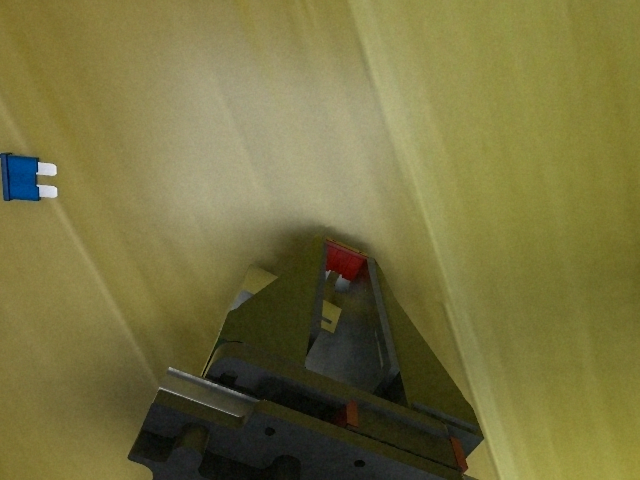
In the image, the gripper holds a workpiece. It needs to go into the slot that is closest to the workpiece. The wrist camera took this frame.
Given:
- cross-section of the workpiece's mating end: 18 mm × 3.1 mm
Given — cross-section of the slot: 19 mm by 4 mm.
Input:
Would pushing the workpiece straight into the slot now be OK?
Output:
No. Swing the workpiece's back end 5° right, pivoting on its leading end. Turn it 2° counterclockwise, as seen from its back end. Move the workpiece 1.7 mm towards the camera. Then guide it straight in.
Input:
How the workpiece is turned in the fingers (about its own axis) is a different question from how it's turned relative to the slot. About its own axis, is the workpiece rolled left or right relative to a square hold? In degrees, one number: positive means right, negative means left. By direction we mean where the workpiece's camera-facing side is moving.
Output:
-3
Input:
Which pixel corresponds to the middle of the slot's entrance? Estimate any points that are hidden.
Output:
[313, 313]
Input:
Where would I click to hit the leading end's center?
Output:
[327, 288]
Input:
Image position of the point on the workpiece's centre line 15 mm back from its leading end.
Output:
[343, 256]
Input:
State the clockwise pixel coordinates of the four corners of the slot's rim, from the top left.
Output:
[293, 301], [332, 321], [333, 325], [293, 305]
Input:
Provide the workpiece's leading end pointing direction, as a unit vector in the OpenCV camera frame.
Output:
[-0.41, 0.89, 0.22]
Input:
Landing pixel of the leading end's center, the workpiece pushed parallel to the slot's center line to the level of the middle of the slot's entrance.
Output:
[313, 312]
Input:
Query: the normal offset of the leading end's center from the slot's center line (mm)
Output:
1.7 mm
